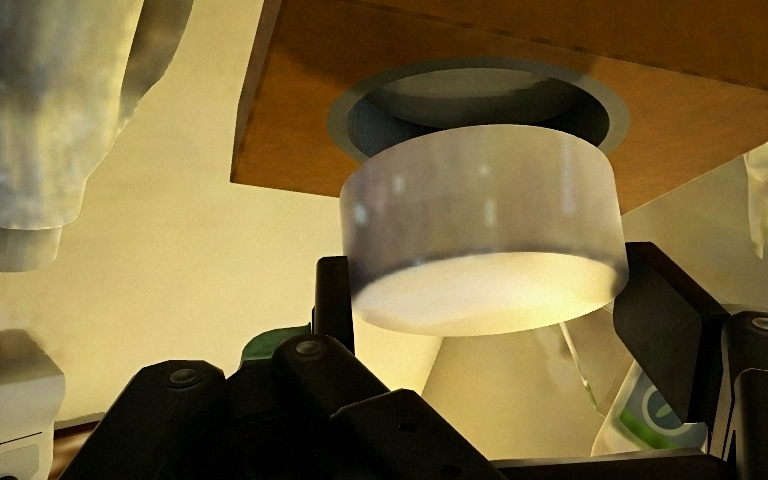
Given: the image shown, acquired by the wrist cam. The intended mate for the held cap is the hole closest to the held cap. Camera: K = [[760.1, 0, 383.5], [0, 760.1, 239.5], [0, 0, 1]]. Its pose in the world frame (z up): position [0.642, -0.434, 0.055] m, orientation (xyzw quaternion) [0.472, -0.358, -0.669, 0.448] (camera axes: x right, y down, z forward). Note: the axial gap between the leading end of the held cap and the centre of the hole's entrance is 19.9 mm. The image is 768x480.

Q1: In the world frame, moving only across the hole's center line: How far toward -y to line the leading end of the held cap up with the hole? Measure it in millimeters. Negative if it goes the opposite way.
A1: +1.9
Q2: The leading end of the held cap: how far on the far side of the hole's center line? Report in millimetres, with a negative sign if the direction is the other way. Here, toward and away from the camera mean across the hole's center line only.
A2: -11.9
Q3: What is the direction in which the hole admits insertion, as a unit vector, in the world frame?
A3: [-0.53, 0.30, -0.79]
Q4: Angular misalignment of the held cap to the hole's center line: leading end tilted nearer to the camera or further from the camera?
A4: further
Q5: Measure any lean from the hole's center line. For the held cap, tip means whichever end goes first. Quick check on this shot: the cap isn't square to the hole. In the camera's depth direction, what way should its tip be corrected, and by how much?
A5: Toward the camera, 5°
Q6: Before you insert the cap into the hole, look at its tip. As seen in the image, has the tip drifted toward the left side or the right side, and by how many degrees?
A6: The left side, 6 degrees
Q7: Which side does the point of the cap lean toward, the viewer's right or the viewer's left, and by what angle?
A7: The viewer's left, 6°
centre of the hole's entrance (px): (474, 133)
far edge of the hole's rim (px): (474, 180)
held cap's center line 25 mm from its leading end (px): (485, 294)
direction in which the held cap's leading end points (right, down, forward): [-0.06, -0.92, 0.38]
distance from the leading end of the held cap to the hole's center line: 11.9 mm
